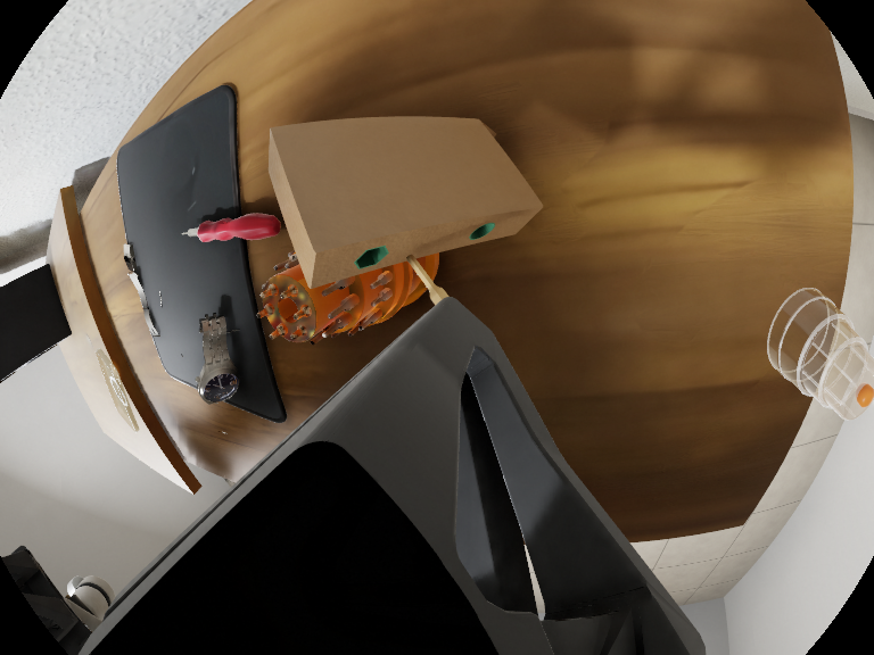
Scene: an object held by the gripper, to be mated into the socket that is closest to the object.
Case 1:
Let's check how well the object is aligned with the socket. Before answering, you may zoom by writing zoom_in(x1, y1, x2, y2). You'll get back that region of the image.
zoom_in(310, 190, 480, 360)
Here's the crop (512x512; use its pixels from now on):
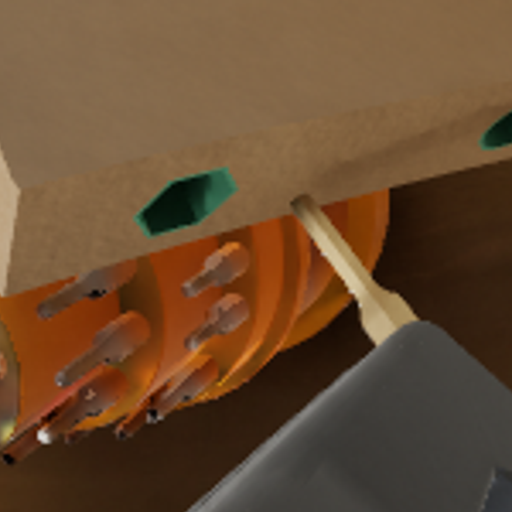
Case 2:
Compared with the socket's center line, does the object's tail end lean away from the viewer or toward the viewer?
away
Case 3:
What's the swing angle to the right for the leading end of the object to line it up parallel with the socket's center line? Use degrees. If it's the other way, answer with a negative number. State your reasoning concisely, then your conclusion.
Leading end at [295, 195]
10 mm back along its center line: [372, 300]
If it were straight, that would be at [353, 307]
The difference has a component of 21.6 px to the right
At about 13.43 px/mm, that's 21.6 / 13.43 = 1.6 mm
Its tail end leans asin(1.6 / 10) = 9° that way, so its leading end points to the left
So: +9
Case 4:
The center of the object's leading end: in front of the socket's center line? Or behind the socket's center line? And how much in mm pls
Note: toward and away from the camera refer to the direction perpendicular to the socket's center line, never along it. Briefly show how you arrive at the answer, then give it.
Leading end at [295, 195], socket at [186, 203]
Gap along the axis ≈ 0.5 mm
Pushed straight in, it lands at [292, 190]
Its miss has a component of 36.2 px away from the viewer
Scale that way ≈ 5.38 px/mm
Offset = 36.2 / 5.38 = 6.7 mm
So: 6.7 mm behind
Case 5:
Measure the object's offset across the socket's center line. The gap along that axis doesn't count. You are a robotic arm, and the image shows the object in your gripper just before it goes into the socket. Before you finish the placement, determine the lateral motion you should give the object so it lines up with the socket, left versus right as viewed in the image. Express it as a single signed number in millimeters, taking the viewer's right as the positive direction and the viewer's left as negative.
-7.4 mm
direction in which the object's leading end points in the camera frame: [-0.59, -0.81, 0.00]
